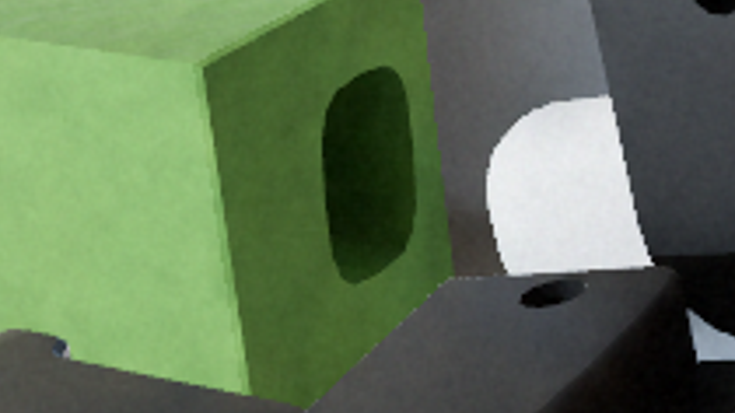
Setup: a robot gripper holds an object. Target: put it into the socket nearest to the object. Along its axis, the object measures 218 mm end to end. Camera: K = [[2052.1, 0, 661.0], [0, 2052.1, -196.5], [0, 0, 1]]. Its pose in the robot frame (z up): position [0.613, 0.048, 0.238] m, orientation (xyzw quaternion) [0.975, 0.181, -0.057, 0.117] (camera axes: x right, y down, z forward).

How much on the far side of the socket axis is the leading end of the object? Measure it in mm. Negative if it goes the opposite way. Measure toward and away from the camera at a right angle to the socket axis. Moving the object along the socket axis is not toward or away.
6.8
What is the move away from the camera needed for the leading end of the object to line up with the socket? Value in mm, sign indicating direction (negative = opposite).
-6.8
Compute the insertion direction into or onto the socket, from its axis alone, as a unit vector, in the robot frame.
[-0.86, -0.37, -0.34]
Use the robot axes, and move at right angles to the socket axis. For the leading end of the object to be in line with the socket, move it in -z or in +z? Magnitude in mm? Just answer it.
+z, 5.0 mm
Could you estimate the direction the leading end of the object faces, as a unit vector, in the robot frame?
[-0.83, -0.54, -0.14]
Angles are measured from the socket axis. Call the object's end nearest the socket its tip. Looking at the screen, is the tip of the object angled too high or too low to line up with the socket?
Too low
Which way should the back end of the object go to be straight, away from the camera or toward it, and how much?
Toward the camera, 6 degrees.
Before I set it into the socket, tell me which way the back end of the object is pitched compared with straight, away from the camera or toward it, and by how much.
Away from the camera by 6°
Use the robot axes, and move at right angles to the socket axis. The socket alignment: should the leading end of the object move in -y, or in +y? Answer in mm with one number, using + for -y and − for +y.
-3.6
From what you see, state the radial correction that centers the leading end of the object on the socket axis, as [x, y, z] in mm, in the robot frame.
[-3.5, 3.6, 5.0]
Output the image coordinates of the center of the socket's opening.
(370, 174)
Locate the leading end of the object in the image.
(499, 215)
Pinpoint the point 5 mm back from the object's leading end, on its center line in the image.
(546, 211)
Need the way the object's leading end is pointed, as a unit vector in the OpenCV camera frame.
[-0.93, 0.15, 0.33]
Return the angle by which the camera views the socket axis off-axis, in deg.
54°
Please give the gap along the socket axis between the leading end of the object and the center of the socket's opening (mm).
11.1 mm
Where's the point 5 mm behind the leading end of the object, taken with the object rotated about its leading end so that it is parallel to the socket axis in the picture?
(543, 223)
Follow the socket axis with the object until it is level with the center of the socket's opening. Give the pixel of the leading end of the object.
(406, 199)
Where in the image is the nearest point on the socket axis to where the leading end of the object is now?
(465, 190)
